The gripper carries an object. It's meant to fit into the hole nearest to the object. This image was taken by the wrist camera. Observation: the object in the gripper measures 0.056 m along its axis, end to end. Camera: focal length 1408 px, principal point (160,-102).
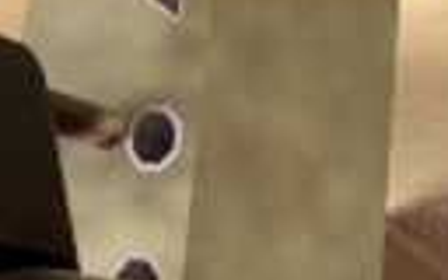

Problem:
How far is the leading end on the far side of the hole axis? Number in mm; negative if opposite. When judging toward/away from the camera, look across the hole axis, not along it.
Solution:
4.9
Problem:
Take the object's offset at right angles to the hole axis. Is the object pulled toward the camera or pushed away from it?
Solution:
pushed
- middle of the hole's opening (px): (153,137)
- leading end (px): (108,129)
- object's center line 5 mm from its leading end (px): (77,120)
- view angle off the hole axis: 38 degrees
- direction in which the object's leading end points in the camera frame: [0.61, 0.32, 0.72]
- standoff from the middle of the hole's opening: 1.5 mm
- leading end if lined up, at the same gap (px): (144,135)
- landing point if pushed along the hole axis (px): (117,132)
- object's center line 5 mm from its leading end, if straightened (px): (78,121)
